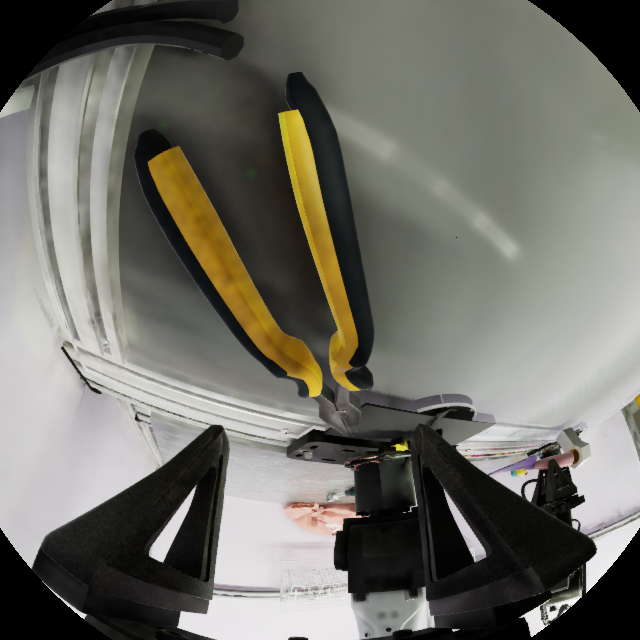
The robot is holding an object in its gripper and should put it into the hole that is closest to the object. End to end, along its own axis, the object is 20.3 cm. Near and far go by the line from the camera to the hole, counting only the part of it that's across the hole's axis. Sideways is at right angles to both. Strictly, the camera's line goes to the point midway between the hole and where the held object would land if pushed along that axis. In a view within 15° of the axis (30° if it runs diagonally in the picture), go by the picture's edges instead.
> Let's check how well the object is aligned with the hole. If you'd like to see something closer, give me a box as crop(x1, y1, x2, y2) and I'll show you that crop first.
crop(520, 410, 620, 510)
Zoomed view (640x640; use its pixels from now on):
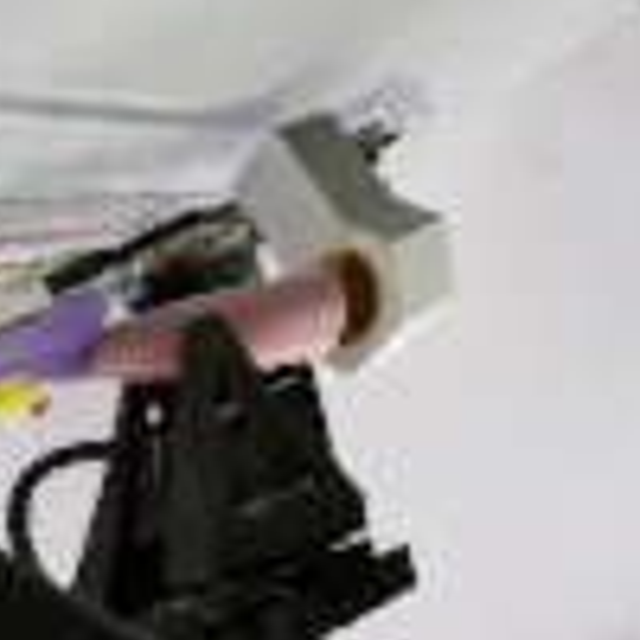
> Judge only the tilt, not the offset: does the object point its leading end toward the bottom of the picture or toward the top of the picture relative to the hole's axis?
Down
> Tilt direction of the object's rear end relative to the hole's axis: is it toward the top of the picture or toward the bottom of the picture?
Up
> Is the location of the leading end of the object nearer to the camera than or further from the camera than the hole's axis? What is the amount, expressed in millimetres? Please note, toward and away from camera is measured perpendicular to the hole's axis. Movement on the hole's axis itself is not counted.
Unclear from this view: probably between 9.0 mm nearer and 3.0 mm further. A closer look or another angle would help.
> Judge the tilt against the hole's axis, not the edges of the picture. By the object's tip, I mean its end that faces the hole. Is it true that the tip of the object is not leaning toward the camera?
No
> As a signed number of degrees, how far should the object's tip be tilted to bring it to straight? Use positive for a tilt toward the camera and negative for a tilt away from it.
-9°
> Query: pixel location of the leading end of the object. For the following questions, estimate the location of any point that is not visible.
x=318, y=310
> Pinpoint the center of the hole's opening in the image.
x=343, y=297
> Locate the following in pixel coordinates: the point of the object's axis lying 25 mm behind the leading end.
x=266, y=326
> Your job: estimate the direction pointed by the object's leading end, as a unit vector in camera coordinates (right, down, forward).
[0.99, 0.04, -0.13]
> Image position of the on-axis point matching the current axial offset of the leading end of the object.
x=318, y=310
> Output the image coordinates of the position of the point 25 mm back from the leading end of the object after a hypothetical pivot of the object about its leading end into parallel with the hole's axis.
x=277, y=331
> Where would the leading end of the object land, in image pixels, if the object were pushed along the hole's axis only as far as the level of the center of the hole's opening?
x=343, y=298
